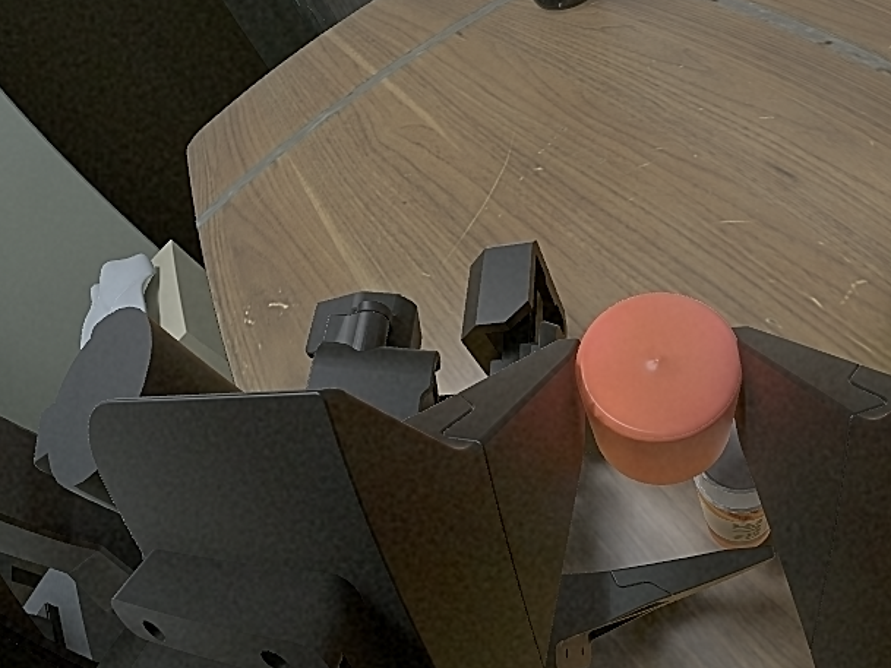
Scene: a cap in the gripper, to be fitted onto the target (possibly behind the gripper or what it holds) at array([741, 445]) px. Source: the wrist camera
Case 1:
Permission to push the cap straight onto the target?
No. Swing the cap's top 6° left, pivoting on its leading end. Shift the cap 16.1 mm right and 1.6 mm to the far side. Then slide it straight on.

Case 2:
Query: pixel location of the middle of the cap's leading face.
x=662, y=418

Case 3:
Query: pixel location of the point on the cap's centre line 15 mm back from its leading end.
x=660, y=385

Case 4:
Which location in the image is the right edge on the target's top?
x=790, y=435

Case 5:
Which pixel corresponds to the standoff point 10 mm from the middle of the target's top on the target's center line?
x=741, y=431

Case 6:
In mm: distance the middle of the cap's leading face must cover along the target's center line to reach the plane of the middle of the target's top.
30.3 mm

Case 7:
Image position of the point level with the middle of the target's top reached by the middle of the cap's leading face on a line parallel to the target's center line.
x=677, y=462
